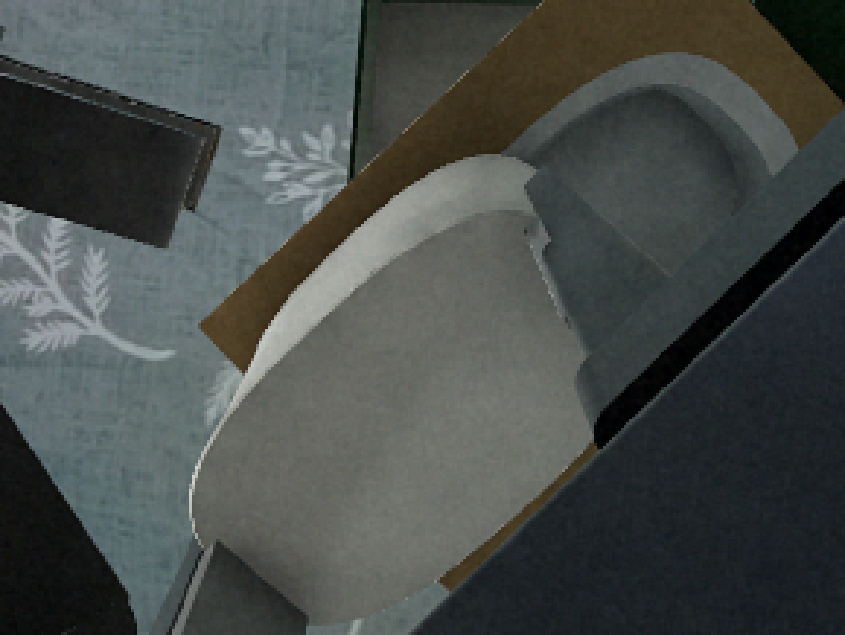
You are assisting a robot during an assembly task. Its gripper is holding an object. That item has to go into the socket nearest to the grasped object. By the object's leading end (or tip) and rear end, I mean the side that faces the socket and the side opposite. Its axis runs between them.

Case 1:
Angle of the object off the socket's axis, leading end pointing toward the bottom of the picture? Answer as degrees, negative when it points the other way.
-6
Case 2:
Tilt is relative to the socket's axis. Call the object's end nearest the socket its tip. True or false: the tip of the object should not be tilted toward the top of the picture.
True
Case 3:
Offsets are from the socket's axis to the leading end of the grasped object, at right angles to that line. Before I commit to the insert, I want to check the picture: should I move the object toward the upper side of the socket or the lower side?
Move it toward the upper side in the picture.
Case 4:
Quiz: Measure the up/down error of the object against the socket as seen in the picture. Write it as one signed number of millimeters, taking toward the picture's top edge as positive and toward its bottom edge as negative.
-9.1 mm
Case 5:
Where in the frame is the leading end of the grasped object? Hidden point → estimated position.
[417, 317]
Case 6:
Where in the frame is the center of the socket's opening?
[589, 264]
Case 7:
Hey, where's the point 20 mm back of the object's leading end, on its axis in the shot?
[414, 360]
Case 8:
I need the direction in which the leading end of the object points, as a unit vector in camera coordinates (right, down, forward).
[0.03, -0.15, 0.99]
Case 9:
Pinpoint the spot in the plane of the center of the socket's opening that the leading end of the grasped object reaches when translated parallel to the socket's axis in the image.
[418, 311]
